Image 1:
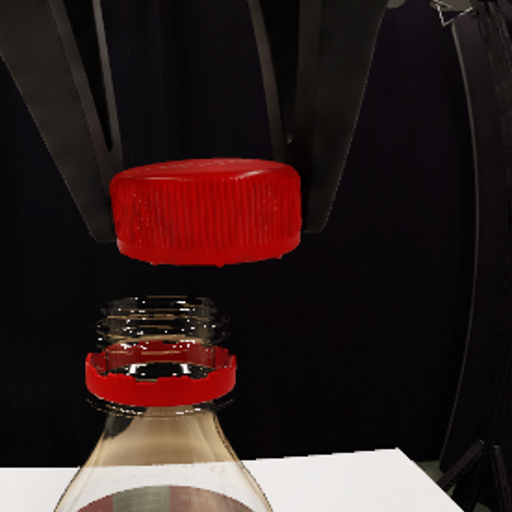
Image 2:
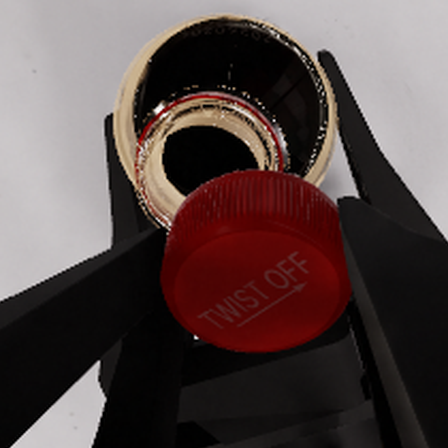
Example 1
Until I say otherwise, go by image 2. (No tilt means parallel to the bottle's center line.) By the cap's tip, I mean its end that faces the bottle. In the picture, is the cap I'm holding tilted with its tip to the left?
Yes

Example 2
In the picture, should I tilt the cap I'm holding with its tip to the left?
No

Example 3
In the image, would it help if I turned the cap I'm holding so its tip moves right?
Yes

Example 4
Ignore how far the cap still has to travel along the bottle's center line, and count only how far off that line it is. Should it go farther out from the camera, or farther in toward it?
Farther in toward the camera, 4.2 mm.

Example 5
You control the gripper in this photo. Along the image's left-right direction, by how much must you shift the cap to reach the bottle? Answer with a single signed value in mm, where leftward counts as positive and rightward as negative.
+11.8 mm

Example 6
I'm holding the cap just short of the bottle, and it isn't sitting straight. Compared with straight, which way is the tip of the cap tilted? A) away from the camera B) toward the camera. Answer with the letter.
B

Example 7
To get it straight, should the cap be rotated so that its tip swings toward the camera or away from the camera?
Away from the camera
